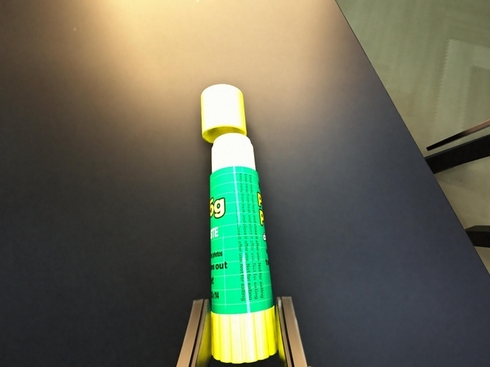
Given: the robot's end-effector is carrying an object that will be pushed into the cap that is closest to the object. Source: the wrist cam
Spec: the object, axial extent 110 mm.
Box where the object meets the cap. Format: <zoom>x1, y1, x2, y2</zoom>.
<zoom>160, 100, 400, 340</zoom>
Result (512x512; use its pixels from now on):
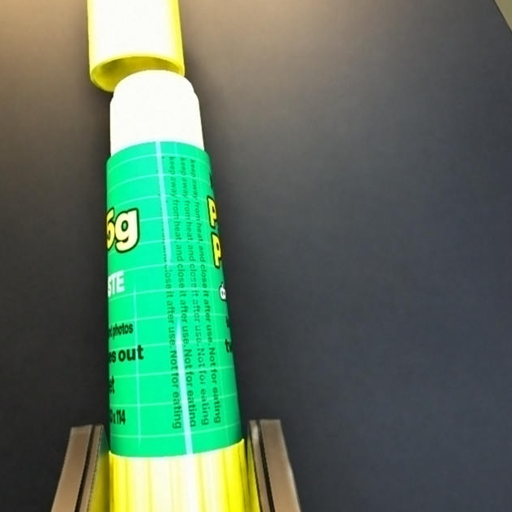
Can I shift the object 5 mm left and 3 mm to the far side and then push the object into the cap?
No. Swing the object's rear end 12 degrees to the far side, pivoting on its leading end. Then make that move, and slide it straight in.
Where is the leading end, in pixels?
[153, 93]
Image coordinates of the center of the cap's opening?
[138, 76]
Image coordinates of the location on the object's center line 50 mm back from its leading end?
[164, 251]
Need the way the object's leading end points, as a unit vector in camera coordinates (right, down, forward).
[-0.08, -0.91, 0.40]
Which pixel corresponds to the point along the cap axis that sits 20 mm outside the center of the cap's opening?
[141, 136]
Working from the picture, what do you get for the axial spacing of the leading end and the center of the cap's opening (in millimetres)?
7 mm
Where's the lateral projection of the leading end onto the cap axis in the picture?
[139, 98]
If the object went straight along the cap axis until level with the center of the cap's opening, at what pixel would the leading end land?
[152, 71]
